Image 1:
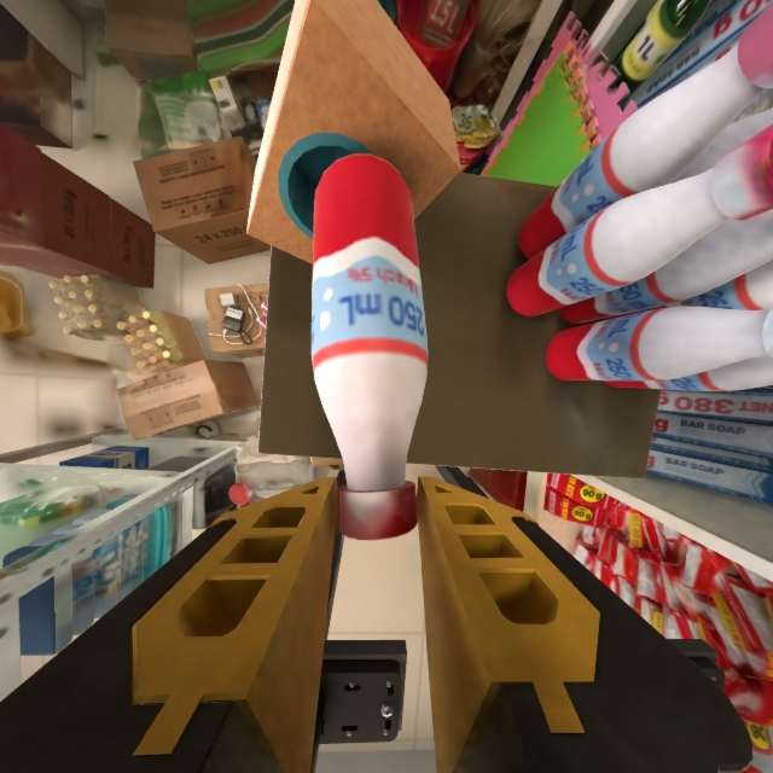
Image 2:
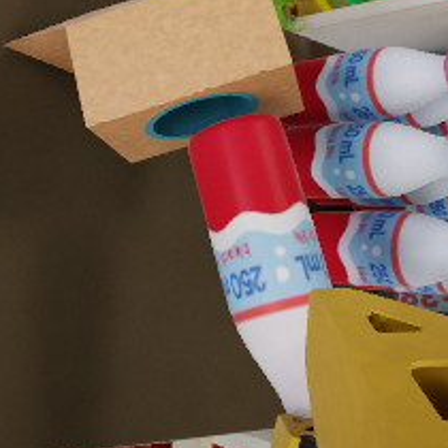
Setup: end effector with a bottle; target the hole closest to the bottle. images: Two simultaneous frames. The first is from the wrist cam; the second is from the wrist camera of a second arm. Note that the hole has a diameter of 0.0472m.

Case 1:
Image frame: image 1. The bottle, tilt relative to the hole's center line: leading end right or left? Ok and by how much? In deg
1° left
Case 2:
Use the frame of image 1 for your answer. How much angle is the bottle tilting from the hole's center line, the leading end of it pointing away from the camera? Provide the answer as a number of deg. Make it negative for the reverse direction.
-1
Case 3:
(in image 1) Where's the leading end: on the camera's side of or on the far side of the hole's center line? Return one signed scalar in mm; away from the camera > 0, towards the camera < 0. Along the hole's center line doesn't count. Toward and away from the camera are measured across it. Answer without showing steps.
-6.2
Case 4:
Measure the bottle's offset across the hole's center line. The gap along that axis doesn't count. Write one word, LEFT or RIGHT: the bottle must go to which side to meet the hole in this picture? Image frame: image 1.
LEFT
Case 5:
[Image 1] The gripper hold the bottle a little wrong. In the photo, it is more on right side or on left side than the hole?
Right side
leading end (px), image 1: (363, 205)
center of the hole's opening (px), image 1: (338, 203)
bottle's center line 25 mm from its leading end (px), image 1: (365, 248)
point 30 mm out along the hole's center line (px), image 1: (337, 251)
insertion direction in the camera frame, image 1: [-0.05, -0.96, 0.27]
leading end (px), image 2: (233, 129)
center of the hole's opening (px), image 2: (201, 117)
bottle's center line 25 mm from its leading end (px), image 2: (247, 180)
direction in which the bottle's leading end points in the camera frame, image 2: [-0.22, -0.90, 0.38]
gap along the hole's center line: 7.8 mm
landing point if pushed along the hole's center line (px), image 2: (228, 114)
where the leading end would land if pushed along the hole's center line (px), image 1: (363, 193)
